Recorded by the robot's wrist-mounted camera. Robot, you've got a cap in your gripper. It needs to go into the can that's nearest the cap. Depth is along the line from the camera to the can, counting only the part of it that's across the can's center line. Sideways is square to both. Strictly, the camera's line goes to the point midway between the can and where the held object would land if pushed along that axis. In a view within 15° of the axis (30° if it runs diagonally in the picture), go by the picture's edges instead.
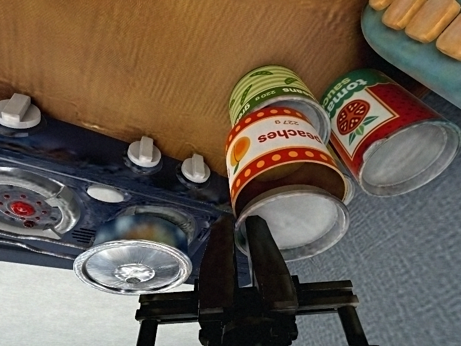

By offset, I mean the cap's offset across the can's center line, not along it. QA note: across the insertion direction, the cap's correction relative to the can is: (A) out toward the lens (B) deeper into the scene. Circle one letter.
A

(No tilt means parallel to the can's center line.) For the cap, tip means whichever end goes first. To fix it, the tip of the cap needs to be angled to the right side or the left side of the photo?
It needs to be angled to the left side.

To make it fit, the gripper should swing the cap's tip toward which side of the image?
Left

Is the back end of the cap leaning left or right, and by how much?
Left, 2°

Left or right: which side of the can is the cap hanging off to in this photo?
left

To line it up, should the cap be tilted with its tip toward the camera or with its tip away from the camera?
Tilt it 2° with its tip toward the camera.

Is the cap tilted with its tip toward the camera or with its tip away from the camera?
It's tilted 2° with its tip away from the camera.

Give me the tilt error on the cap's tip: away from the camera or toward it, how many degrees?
Away from the camera, 2°
